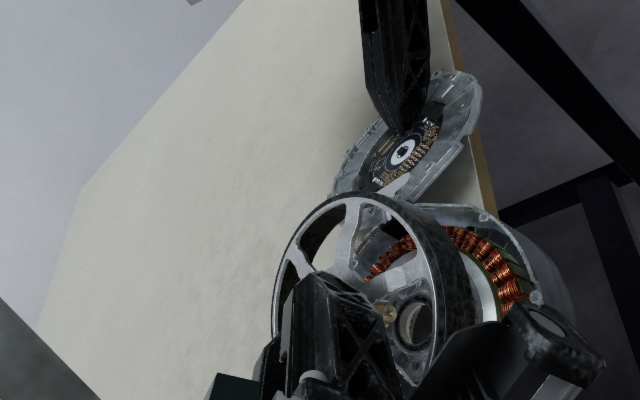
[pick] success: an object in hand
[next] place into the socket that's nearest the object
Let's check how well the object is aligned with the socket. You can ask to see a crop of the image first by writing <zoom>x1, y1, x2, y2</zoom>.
<zoom>340, 250, 480, 390</zoom>
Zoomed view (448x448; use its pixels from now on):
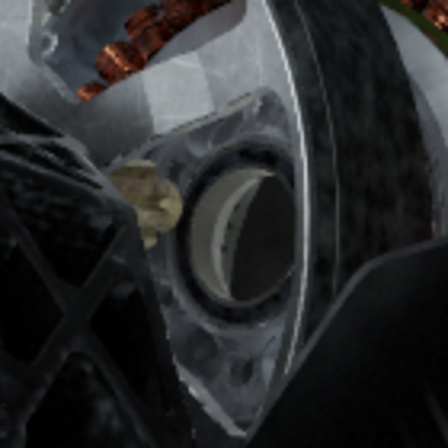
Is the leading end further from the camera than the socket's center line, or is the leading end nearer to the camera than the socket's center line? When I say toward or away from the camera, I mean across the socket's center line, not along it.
further
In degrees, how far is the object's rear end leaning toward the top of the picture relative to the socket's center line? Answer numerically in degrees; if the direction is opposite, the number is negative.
-10.5
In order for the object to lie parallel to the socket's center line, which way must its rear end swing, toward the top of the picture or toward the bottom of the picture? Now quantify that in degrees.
up, 10.5°
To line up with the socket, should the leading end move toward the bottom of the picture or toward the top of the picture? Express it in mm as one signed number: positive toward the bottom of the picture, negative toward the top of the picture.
0.1
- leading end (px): (162, 204)
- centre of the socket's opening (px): (242, 233)
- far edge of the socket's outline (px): (194, 217)
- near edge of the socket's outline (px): (293, 251)
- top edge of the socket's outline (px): (260, 169)
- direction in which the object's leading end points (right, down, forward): [0.76, 0.18, 0.63]
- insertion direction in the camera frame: [0.74, 0.36, 0.56]
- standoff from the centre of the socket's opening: 2.3 mm
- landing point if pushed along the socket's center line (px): (175, 209)
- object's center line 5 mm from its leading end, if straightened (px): (134, 195)
